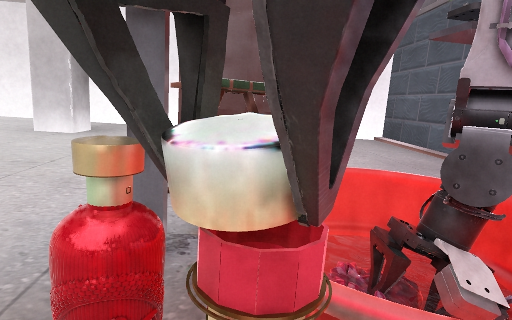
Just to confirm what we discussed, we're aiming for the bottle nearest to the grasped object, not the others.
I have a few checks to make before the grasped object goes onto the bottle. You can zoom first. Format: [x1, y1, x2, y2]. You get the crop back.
[90, 10, 400, 320]
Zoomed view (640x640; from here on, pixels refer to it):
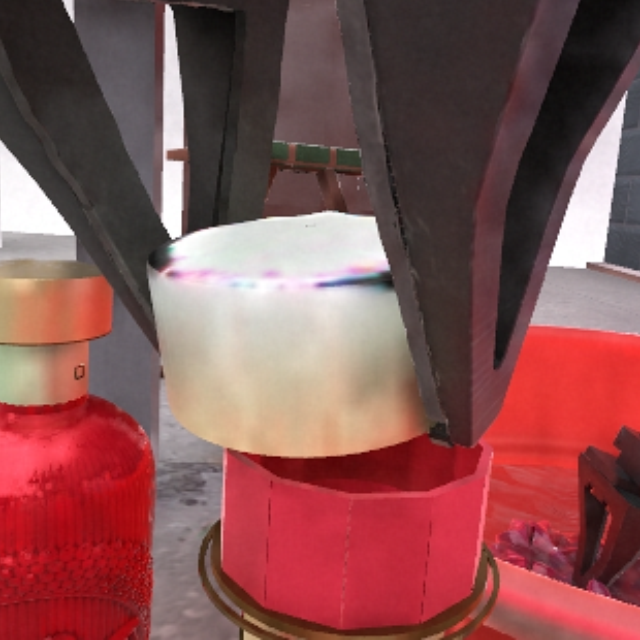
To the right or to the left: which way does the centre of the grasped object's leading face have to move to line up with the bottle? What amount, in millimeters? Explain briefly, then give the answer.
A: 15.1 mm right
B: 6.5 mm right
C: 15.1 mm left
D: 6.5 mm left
Lower end at [319, 382], bottle at [357, 435]
Gap along the axis ≈ 6.4 mm
Pushed straight on, it lands at [316, 421]
Its miss has a component of 41.9 px to the left
Scale that way ≈ 6.49 px/mm
Offset = 41.9 / 6.49 = 6.5 mm
=> B
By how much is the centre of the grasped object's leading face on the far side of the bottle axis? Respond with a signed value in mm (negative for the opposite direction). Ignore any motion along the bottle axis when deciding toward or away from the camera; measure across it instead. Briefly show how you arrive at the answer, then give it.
Lower end at [319, 382], bottle at [357, 435]
Gap along the axis ≈ 6.4 mm
Pushed straight on, it lands at [316, 421]
Its miss has a component of 10.5 px further from the camera
Scale that way ≈ 2.36 px/mm
Offset = 10.5 / 2.36 = 4.4 mm
=> +4.4
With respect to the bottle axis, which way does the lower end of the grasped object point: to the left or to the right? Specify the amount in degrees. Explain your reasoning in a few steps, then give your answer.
Lower end at [319, 382]
20 mm back along its center line: [313, 257]
If it were straight, that would be at [326, 254]
The difference has a component of 12.4 px to the left
At about 6.76 px/mm, that's 12.4 / 6.76 = 1.8 mm
Its tail end leans asin(1.8 / 20) = 5° that way, so its lower end points to the right
=> 5° right
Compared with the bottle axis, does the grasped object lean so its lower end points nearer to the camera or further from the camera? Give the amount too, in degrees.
8° further
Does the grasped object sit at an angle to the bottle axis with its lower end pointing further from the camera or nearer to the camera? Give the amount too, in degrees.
8° further
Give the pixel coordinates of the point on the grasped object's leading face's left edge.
[174, 385]
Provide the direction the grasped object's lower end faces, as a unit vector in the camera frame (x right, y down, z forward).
[0.03, 0.95, 0.32]
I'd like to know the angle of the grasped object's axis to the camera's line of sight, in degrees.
65
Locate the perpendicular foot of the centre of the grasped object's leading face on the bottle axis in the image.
[360, 394]
